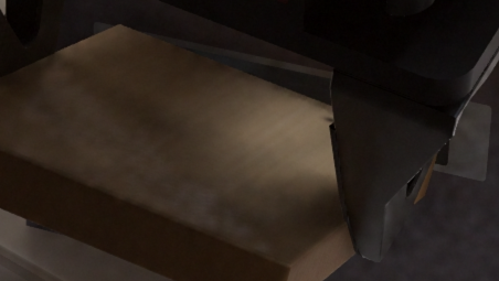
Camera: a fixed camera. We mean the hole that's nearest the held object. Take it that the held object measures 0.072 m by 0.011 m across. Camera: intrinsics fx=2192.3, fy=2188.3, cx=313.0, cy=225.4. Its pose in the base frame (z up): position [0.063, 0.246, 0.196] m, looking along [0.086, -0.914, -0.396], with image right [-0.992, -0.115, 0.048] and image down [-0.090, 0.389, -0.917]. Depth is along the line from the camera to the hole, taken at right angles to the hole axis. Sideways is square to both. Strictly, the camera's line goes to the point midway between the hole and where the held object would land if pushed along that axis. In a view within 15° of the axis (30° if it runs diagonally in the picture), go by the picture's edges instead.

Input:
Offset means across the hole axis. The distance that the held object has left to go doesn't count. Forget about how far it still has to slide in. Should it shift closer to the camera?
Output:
Yes
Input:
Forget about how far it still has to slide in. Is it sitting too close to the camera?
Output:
No
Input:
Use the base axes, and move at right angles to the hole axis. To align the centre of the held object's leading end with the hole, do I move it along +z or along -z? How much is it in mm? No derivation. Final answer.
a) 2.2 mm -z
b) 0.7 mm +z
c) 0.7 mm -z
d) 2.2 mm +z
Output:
b
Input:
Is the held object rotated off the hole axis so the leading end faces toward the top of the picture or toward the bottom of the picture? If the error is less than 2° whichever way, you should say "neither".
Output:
neither
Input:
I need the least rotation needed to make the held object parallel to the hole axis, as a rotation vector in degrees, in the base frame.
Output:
[-5, 2, -6]
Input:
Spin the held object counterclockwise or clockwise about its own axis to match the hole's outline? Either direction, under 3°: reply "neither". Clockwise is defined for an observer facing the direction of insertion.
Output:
Counterclockwise
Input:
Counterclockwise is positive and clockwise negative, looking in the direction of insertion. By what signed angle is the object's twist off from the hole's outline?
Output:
-11°
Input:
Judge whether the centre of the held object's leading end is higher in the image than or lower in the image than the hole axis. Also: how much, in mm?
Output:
Lower, 0.2 mm
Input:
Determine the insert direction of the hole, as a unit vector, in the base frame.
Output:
[-0.35, -0.94, 0.00]
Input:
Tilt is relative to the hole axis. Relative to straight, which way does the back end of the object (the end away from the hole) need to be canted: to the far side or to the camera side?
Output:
Far side
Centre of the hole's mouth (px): (283, 98)
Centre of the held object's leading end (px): (269, 108)
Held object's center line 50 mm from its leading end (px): (165, 171)
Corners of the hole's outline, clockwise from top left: (127, 34), (452, 104), (447, 166), (126, 93)
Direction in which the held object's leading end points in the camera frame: [0.36, -0.27, 0.89]
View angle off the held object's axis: 26°
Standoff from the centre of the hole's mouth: 4.7 mm
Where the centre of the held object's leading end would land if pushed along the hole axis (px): (280, 101)
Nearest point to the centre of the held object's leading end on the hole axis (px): (272, 105)
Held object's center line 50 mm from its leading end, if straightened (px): (140, 187)
